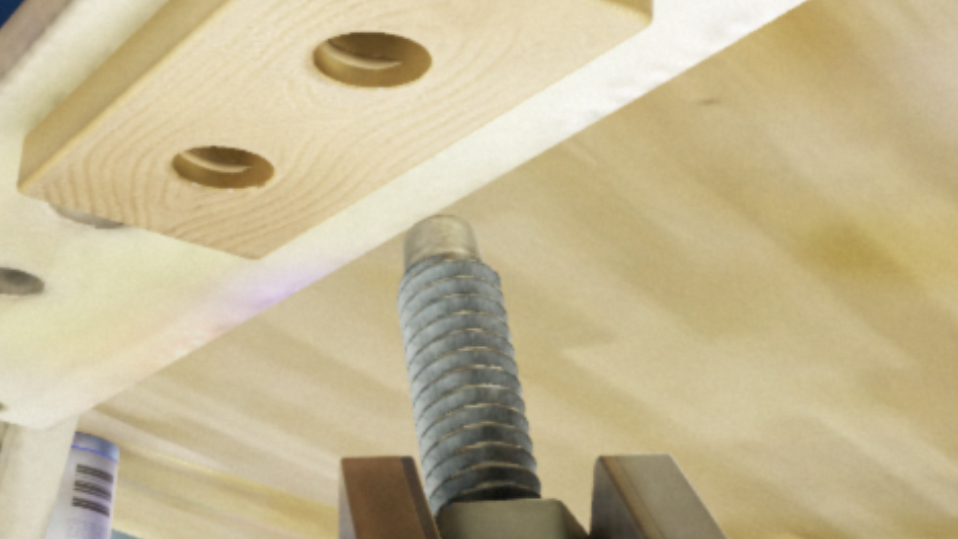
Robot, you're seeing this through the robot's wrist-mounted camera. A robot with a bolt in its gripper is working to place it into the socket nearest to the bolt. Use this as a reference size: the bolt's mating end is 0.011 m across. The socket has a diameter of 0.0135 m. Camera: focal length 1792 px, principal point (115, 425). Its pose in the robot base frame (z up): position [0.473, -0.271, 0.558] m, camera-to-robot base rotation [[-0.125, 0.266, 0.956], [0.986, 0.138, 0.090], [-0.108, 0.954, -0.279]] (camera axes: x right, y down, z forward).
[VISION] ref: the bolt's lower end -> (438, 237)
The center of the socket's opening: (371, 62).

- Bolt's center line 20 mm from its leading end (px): (462, 377)
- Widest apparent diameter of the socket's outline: 119 px
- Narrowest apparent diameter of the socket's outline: 57 px
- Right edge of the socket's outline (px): (432, 64)
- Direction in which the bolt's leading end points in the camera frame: [-0.02, -0.80, 0.61]
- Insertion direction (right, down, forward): [0.11, -0.95, 0.28]
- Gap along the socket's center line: 0.0208 m
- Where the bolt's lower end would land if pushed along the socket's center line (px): (449, 69)
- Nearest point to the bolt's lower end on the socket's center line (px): (359, 229)
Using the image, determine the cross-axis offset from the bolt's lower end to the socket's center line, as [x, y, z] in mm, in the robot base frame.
[1.1, -8.8, 0.0]
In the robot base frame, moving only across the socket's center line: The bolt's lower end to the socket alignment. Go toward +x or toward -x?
+x
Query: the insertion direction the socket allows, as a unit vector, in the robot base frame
[0.00, 0.00, -1.00]
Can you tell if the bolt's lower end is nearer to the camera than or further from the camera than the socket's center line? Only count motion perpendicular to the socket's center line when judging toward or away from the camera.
Further
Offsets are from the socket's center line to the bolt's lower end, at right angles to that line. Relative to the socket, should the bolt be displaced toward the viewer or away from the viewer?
Toward the viewer
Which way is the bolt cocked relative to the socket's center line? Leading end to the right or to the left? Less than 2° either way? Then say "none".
Left
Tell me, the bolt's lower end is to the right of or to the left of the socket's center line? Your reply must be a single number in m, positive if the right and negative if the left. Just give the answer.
0.0088
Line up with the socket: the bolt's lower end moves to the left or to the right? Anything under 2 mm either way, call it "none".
Left
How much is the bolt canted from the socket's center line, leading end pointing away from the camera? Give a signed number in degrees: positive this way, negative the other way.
20
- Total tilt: 22°
